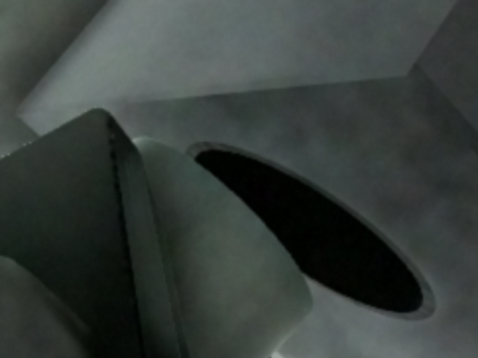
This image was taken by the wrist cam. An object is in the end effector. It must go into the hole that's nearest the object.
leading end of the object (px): (217, 225)
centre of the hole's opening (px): (299, 232)
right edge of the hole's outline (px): (414, 311)
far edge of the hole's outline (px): (276, 256)
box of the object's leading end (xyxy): [132, 136, 314, 314]
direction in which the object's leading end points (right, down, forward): [0.72, -0.65, 0.23]
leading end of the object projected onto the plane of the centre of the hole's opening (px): (242, 190)
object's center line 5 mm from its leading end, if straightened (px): (186, 267)
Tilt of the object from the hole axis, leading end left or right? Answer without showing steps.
right
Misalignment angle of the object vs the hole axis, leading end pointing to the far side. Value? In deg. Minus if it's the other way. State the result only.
1
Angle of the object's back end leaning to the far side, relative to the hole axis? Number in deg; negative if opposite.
-1
